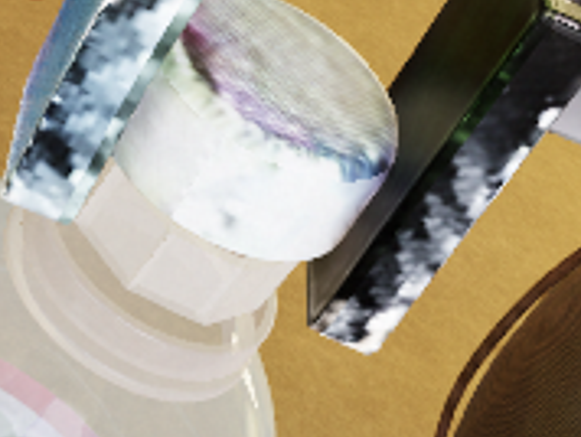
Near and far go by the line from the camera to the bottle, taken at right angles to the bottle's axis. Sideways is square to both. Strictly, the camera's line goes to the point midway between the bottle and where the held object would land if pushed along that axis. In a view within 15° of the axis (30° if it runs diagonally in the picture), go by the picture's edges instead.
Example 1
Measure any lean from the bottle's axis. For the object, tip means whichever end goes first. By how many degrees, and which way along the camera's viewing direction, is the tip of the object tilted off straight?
2.3° away from the camera
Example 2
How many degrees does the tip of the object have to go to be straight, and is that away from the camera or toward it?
2.3°, toward the camera
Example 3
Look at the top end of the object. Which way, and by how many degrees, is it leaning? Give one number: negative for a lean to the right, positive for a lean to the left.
+3.7°
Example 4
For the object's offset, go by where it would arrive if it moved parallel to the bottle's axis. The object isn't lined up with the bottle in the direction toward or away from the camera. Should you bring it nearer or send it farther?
Nearer
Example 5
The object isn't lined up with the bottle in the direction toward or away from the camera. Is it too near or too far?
Too far
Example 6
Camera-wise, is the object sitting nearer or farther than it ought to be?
farther
